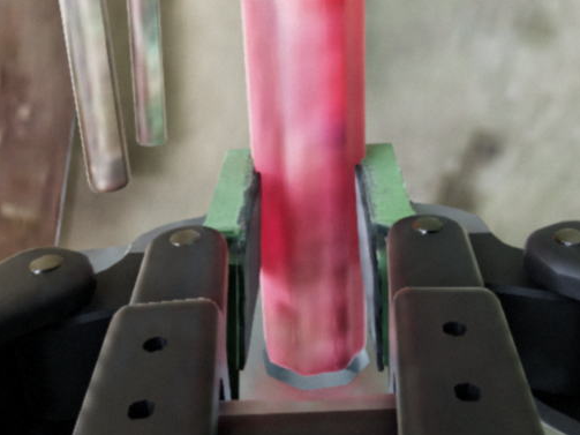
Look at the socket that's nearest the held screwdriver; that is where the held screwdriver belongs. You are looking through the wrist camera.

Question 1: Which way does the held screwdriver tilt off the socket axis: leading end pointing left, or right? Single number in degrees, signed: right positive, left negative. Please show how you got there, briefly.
Leading end at (315, 347)
50 mm back along its center line: (305, 143)
If it were straight, that would be at (310, 138)
The difference has a component of 5.2 px left
At about 4.81 px/mm, that's 5.2 / 4.81 = 1.1 mm
Its back end leans asin(1.1 / 50) = 1° that way, so its leading end points right
Answer: +1
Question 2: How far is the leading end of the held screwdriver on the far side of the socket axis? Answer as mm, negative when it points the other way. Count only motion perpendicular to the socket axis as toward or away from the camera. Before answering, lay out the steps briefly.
Leading end at (315, 347), socket at (315, 355)
Gap along the axis ≈ 3.1 mm
Pushed straight in, it lands at (315, 359)
Its miss has a component of 4.0 px to the near side
Scale that way ≈ 2.56 px/mm
Offset = 4.0 / 2.56 = 1.6 mm
Answer: -1.6
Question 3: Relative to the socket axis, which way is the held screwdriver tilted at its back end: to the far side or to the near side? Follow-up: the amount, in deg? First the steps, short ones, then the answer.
Leading end at (315, 347)
50 mm back along its center line: (305, 143)
If it were straight, that would be at (310, 138)
The difference has a component of 4.5 px to the near side
At about 1.28 px/mm, that's 4.5 / 1.28 = 3.5 mm
Its back end leans asin(3.5 / 50) = 4° that way, so its leading end points to the far side
Answer: 4° to the near side
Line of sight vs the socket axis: 56°
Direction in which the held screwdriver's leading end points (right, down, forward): [0.04, 0.94, 0.33]
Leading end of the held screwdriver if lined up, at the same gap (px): (314, 343)
